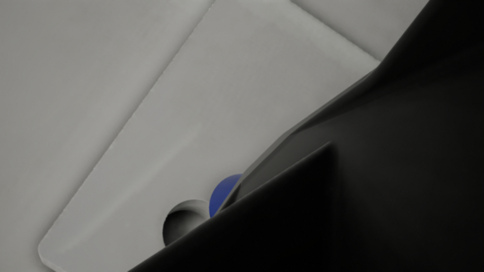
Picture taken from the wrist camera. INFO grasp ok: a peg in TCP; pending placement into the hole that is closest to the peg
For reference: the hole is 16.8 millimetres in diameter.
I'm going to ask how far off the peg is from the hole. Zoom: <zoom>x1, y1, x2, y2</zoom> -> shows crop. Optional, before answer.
<zoom>110, 52, 330, 272</zoom>
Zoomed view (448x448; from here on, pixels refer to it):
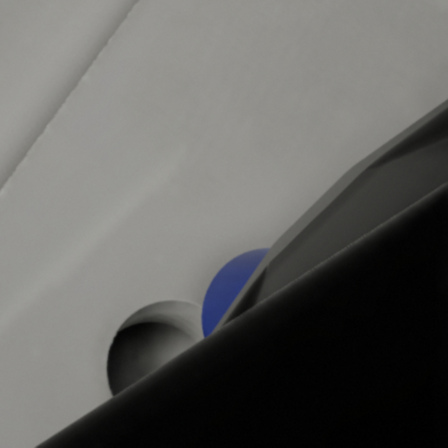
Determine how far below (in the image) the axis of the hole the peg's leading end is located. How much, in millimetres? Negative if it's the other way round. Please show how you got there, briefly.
Leading end at (267, 316), hole at (175, 367)
Gap along the axis ≈ 15.7 mm
Pushed straight in, it lands at (229, 341)
Its miss has a component of 28.9 px toward the top of the picture
Scale that way ≈ 7.83 px/mm
Offset = 28.9 / 7.83 = 3.7 mm
=> -3.7
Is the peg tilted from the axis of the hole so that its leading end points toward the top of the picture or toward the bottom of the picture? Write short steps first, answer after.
Leading end at (267, 316)
10 mm back along its center line: (294, 320)
If it were straight, that would be at (296, 297)
The difference has a component of 22.1 px toward the bottom of the picture
At about 9.22 px/mm, that's 22.1 / 9.22 = 2.4 mm
Its back end leans asin(2.4 / 10) = 14° that way, so its leading end points toward the top of the picture
=> Up
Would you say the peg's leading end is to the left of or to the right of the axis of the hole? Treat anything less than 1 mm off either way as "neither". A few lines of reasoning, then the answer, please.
Leading end at (267, 316), hole at (175, 367)
Gap along the axis ≈ 15.7 mm
Pushed straight in, it lands at (229, 341)
Its miss has a component of 53.6 px to the right
Scale that way ≈ 7.63 px/mm
Offset = 53.6 / 7.63 = 7.0 mm
=> Right
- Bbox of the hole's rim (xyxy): [108, 301, 240, 436]
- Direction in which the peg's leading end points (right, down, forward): [-0.29, 0.10, 0.95]
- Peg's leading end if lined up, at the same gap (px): (207, 344)
